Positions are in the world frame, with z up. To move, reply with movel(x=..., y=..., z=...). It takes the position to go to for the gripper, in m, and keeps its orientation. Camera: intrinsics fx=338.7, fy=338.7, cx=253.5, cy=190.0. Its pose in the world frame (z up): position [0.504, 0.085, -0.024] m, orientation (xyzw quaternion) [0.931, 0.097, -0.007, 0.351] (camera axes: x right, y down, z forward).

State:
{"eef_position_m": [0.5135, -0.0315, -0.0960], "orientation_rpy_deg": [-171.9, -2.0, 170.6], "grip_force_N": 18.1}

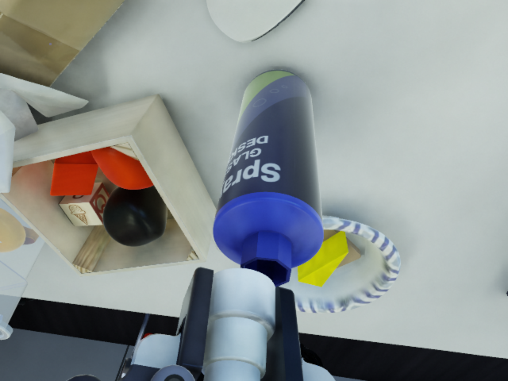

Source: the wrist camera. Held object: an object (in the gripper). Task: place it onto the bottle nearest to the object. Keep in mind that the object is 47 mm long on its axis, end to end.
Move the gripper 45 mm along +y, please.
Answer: movel(x=0.5135, y=0.0135, z=-0.0960)
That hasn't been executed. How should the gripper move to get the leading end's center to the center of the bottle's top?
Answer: movel(x=0.5231, y=-0.0324, z=-0.1056)
